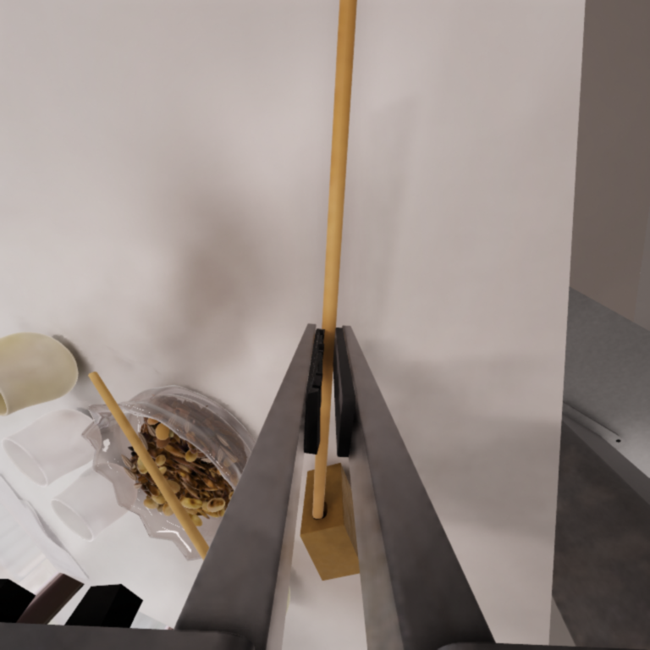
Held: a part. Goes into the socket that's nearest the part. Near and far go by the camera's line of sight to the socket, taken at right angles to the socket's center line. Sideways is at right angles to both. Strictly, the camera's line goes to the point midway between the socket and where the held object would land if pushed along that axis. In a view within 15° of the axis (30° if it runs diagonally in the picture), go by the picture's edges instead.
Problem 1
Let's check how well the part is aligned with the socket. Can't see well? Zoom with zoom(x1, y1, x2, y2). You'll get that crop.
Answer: zoom(250, 470, 350, 570)
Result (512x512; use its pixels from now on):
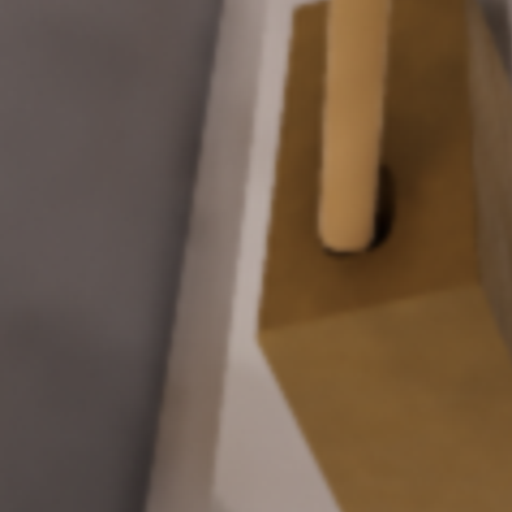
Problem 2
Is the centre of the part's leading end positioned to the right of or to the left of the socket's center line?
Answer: left
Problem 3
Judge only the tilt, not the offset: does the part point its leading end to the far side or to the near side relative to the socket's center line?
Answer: far side
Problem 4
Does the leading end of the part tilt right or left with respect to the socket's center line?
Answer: left
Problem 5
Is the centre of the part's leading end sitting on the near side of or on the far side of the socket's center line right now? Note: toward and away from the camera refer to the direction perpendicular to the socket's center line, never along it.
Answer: near side
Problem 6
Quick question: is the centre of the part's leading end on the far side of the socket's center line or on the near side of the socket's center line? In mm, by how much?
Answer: near side, 2.1 mm
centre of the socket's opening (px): (357, 209)
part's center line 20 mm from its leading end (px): (352, 117)
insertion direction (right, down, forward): [0.32, 0.92, 0.21]
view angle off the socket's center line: 40°
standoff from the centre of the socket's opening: 2.0 mm
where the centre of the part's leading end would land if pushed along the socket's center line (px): (351, 233)
